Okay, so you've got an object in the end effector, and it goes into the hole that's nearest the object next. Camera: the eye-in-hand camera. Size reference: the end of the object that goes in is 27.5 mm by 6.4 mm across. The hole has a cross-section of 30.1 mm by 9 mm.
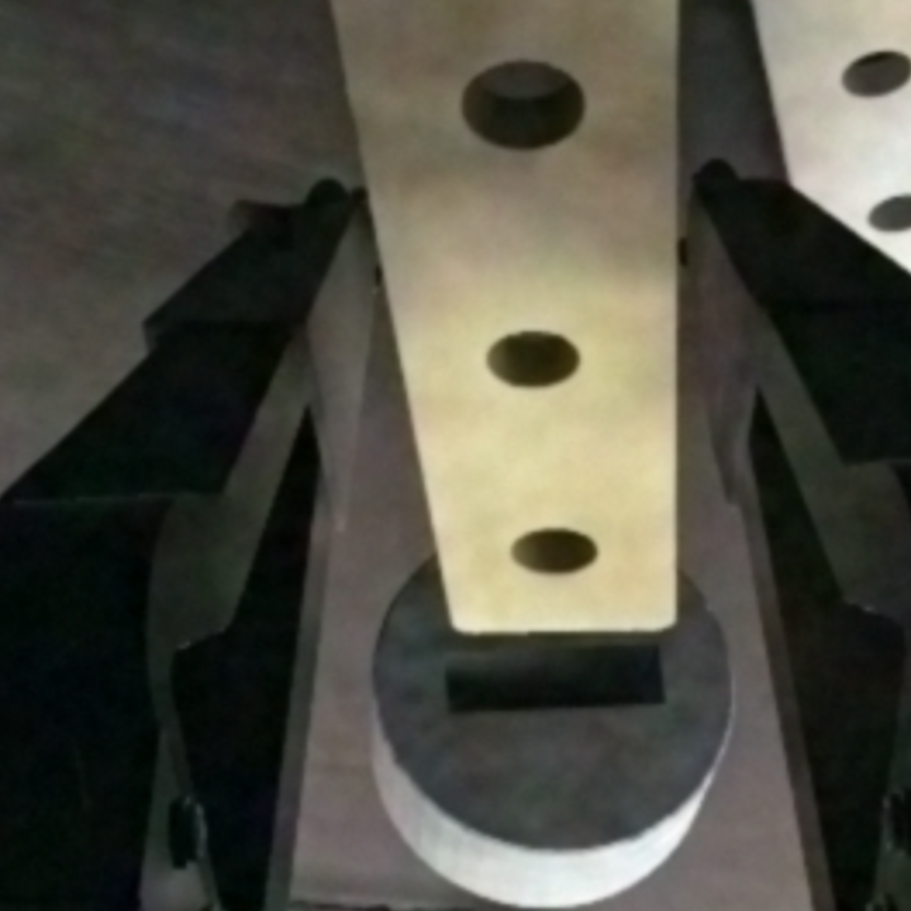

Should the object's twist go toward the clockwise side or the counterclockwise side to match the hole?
counterclockwise
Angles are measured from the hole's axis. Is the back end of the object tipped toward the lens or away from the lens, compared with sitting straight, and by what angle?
Away from the lens, 4°
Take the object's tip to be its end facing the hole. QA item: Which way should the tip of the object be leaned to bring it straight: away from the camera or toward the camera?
The tip should be leaned 4° away from the camera.
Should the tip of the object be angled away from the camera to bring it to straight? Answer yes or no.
yes
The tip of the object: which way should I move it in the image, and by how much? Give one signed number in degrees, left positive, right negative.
8°
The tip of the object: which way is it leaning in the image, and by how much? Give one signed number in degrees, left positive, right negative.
-8°
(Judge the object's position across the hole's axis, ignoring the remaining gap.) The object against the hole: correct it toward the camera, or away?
away
